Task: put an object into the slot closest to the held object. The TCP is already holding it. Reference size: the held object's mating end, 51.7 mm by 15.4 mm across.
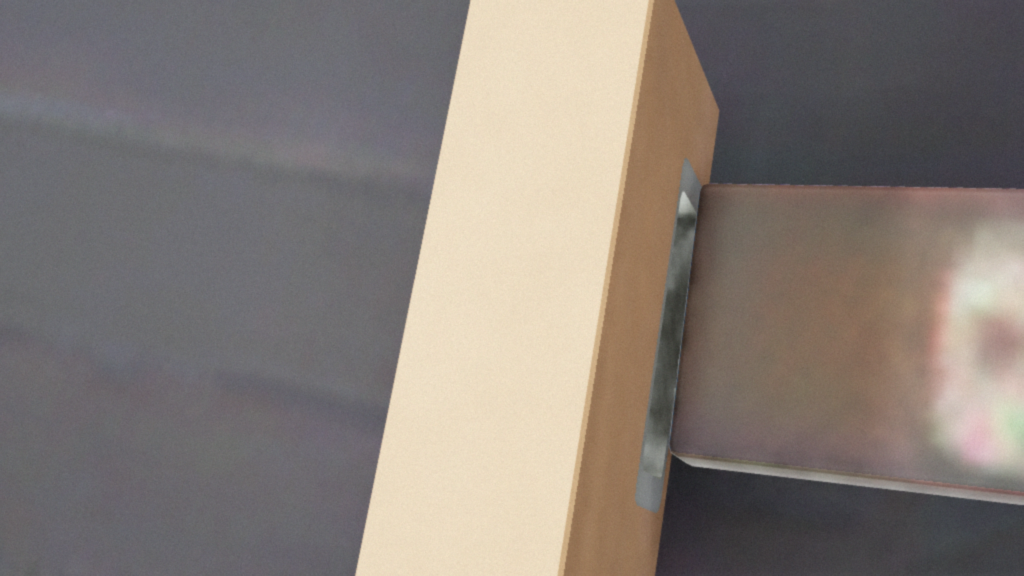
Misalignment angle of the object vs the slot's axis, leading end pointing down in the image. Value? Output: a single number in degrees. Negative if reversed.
1
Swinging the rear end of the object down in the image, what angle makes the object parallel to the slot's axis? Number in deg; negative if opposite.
1
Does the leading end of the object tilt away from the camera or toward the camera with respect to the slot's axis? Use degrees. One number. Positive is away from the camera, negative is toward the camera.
1
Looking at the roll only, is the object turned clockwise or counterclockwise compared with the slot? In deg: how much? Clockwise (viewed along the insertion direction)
0°
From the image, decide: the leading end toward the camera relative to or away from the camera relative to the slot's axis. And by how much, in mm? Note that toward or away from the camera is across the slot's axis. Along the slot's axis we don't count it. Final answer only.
Away, 3 mm
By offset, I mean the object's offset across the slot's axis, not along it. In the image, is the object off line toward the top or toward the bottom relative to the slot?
Toward the top
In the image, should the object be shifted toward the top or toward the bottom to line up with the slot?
Toward the bottom
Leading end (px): (689, 322)
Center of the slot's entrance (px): (671, 334)
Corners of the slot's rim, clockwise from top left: (682, 187), (698, 216), (661, 480), (641, 469)
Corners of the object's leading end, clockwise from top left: (697, 180), (713, 208), (681, 463), (662, 451)
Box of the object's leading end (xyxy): [662, 180, 713, 463]
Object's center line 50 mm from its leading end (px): (979, 343)
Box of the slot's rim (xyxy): [641, 187, 698, 480]
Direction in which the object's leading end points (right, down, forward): [-0.92, -0.06, 0.39]
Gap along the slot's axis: 3 mm
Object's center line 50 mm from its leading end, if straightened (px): (978, 348)
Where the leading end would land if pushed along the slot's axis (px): (676, 321)
